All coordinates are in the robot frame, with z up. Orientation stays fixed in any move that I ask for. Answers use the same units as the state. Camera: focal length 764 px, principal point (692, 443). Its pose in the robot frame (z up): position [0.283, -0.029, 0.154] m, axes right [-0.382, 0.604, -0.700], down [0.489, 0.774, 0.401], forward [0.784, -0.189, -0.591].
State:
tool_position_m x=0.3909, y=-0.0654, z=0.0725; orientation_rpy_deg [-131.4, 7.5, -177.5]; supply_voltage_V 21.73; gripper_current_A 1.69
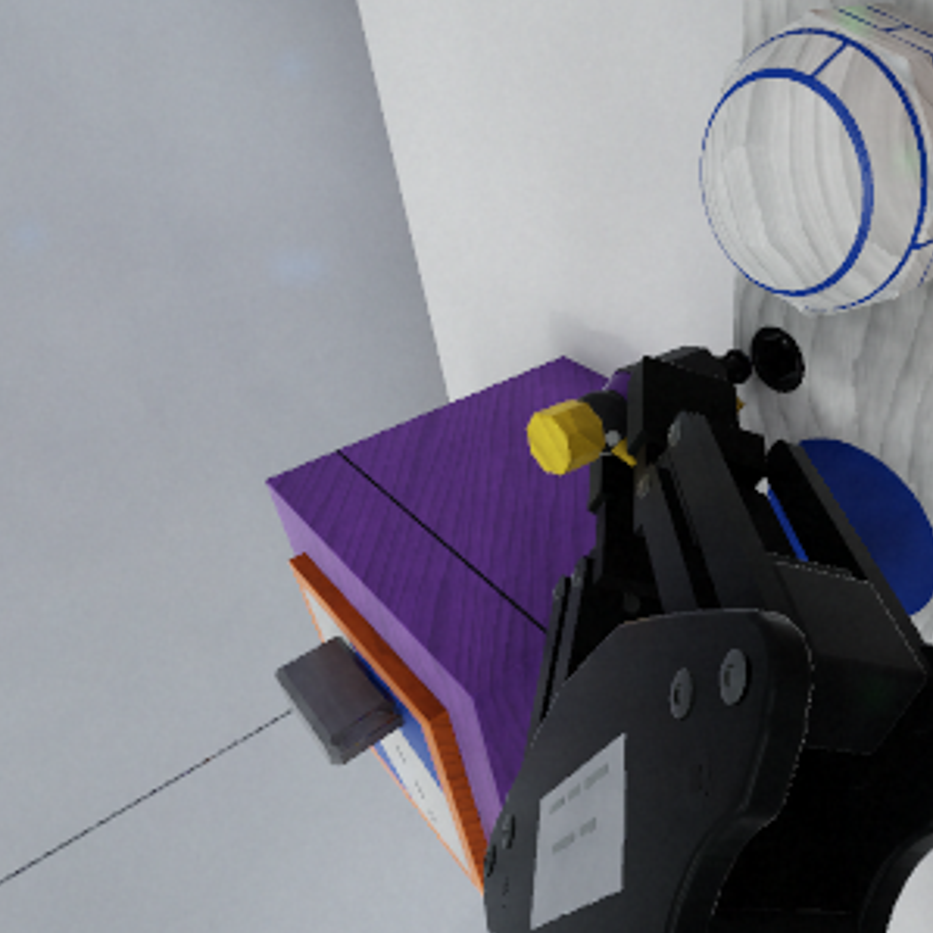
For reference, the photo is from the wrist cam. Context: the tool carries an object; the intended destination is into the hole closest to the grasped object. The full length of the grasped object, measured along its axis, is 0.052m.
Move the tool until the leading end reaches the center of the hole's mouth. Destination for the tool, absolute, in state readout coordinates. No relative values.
x=0.3842, y=-0.0608, z=0.0712

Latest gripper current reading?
1.69 A

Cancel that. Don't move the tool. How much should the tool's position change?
x=0.0000, y=0.0000, z=0.0000
